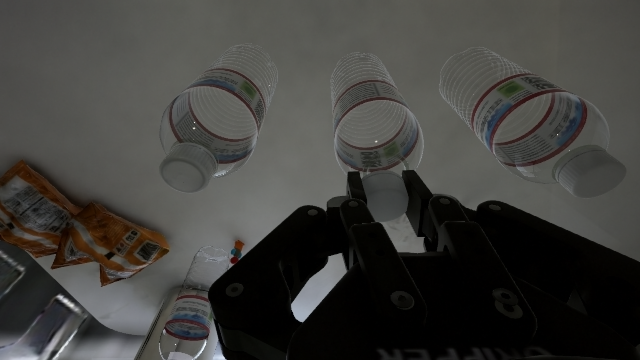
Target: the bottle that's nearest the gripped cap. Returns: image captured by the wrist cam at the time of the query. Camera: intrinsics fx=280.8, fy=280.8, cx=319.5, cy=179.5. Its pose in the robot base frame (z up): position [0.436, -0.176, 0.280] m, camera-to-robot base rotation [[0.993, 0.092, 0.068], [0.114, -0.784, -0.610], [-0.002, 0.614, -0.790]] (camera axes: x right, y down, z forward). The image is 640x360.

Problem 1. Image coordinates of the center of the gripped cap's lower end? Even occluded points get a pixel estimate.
(380, 188)

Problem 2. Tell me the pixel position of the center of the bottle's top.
(386, 173)

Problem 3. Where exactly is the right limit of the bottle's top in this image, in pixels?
(409, 166)

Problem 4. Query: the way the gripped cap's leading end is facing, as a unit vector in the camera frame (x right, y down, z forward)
[0.00, -0.64, 0.77]

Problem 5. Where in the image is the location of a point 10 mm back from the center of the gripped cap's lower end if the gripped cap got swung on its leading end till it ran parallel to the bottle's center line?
(383, 200)

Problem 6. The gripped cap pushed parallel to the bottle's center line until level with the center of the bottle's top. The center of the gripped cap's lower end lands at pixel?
(375, 172)

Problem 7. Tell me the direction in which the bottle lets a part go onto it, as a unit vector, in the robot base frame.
[0.00, 0.00, -1.00]

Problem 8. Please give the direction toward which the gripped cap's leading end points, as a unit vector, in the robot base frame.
[-0.01, 0.04, -1.00]

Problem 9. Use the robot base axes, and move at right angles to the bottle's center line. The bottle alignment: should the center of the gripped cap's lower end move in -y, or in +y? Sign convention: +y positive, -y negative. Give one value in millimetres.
0.2

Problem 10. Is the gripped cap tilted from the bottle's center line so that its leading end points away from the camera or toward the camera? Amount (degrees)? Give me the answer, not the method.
Toward, 2°

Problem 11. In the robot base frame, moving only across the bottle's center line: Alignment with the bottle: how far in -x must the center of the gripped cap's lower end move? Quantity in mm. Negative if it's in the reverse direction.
-6.6

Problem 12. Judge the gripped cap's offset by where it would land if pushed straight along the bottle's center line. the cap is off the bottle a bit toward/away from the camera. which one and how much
toward, 2.8 mm

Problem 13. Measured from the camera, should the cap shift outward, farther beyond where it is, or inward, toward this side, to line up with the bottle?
Outward

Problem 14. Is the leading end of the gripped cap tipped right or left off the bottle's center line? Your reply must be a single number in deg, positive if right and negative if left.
1

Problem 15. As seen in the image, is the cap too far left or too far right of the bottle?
Too far left

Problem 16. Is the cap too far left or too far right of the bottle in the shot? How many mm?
Left, 6.0 mm

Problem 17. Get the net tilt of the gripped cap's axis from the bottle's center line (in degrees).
2°
